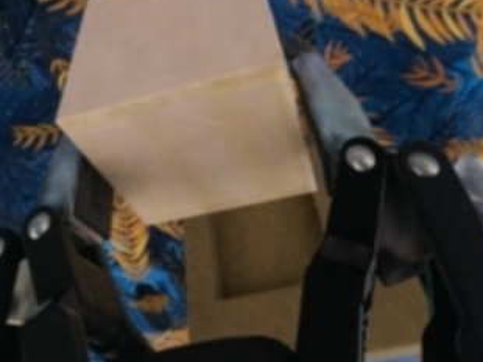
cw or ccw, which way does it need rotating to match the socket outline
ccw
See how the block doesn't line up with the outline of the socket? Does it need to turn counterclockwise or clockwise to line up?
counterclockwise
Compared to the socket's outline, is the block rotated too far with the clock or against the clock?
with
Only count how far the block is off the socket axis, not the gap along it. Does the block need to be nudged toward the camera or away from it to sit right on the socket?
Away from it
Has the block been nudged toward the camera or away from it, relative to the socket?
Toward it
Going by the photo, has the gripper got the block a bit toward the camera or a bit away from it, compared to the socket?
A bit toward the camera, 5.9 mm.
